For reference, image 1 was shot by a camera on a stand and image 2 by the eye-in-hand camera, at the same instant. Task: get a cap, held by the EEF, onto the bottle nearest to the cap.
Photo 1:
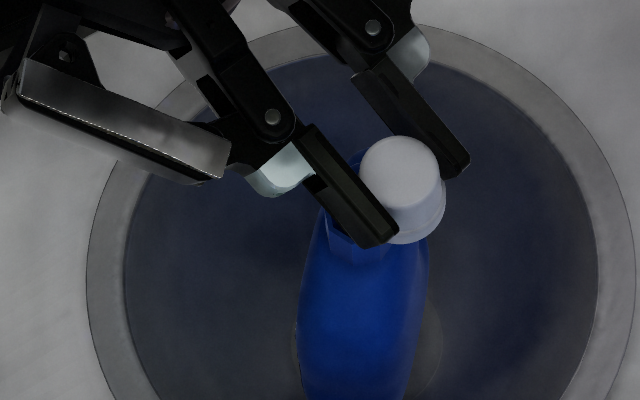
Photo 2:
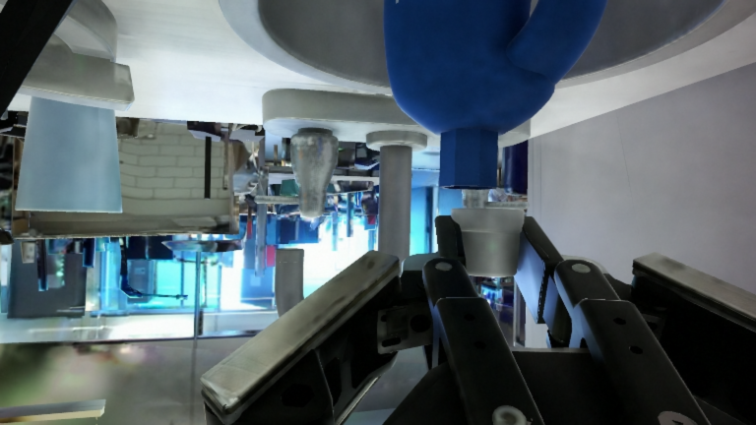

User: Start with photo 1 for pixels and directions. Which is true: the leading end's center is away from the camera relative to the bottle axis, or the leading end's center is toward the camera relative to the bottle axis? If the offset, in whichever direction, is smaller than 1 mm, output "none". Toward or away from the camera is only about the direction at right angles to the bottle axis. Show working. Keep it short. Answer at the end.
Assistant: Photo 1: leading end at (399, 201), bottle at (359, 210)
Photo 2: leading end at (487, 209), bottle at (468, 188)
Let g be the gap along the axis, d the offset away from photo 1's camera, and s the offset to the right in photo 1
s ≈ 11.3 mm
In photo 1 it looks 1.9 mm out along the axis: 0.36 g + 0.93 d - 0.02 s = 1.9
In photo 2 it looks 7.5 mm out along the axis: 1.0 g - 0.05 d + 0.06 s = 7.5
Solving: g = 6.8 mm, d = -0.3 mm
Answer: none
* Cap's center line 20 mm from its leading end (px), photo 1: (399, 174)
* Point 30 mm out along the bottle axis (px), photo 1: (357, 170)
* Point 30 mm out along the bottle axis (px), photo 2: (466, 276)
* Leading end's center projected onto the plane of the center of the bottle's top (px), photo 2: (487, 190)
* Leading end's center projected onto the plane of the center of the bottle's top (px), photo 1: (399, 210)
